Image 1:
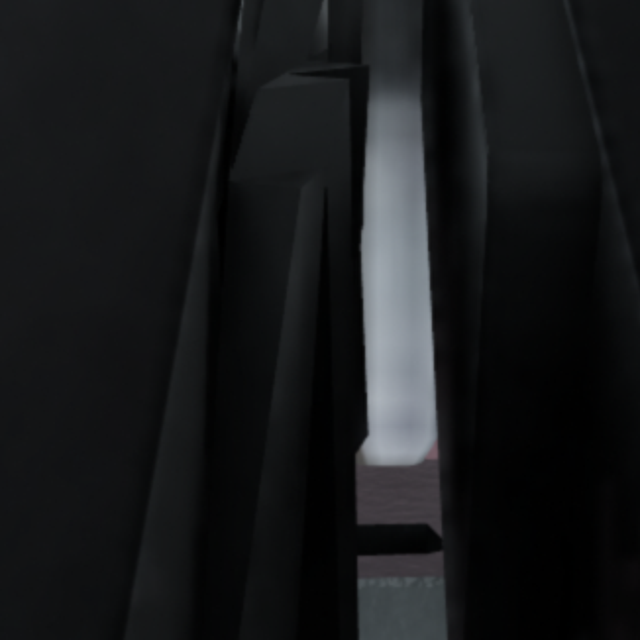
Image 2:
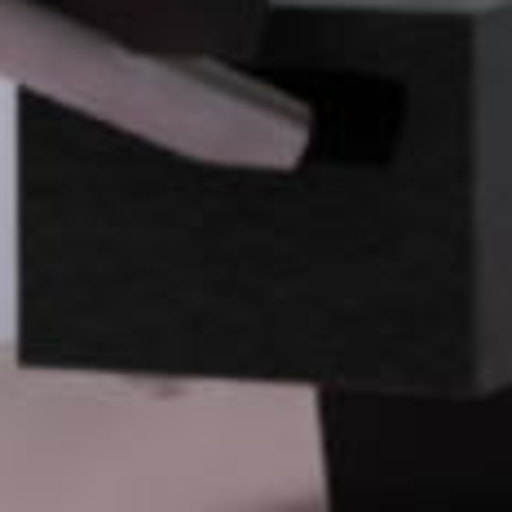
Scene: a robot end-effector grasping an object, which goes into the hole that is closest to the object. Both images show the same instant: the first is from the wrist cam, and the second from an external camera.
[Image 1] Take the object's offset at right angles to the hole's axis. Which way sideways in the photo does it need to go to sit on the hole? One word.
left

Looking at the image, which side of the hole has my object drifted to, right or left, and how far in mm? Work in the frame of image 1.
Right, 0.7 mm

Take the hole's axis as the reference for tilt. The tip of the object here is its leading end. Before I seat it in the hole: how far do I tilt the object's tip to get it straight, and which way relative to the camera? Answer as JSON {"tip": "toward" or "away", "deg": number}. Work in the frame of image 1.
{"tip": "toward", "deg": 17}
